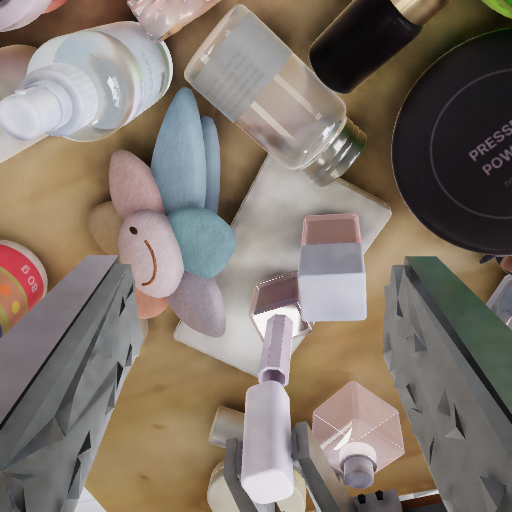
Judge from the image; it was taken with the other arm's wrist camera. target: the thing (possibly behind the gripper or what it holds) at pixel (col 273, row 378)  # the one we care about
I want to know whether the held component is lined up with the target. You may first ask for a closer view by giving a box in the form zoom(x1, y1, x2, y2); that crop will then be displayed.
zoom(170, 322, 360, 512)
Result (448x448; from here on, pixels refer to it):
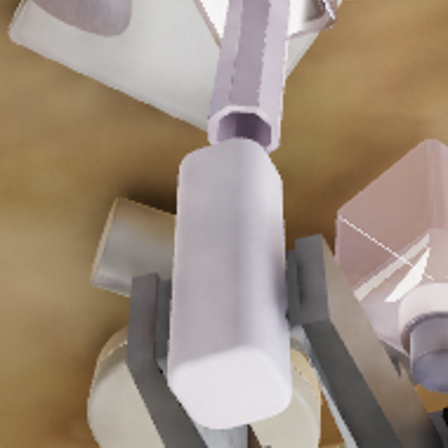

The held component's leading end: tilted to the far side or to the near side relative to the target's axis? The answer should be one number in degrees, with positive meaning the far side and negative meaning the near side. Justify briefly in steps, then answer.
If it were straight, the held component would be seen about 45° from end-on
It's seen about 44° from end-on
Its rear end leans 45 - 44 = 1° to the near side, so its leading end points to the far side
Final answer: 1

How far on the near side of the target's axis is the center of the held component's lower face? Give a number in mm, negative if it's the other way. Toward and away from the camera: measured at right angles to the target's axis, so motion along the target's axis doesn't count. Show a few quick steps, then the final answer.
Leading end at (230, 175), target at (243, 133)
Gap along the axis ≈ 15.3 mm
Pushed straight on, it lands at (238, 116)
Its miss has a component of 16.1 px to the near side
Scale that way ≈ 4.0 px/mm
Offset = 16.1 / 4.0 = 4.0 mm
Final answer: 4.0

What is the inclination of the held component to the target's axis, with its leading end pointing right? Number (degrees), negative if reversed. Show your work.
Leading end at (230, 175)
30 mm back along its center line: (230, 315)
If it were straight, that would be at (210, 316)
The difference has a component of 19.3 px right
At about 6.49 px/mm, that's 19.3 / 6.49 = 3.0 mm
Its rear end leans asin(3.0 / 30) = 6° that way, so its leading end points left
Final answer: -6
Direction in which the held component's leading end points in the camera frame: [0.02, -0.47, 0.88]
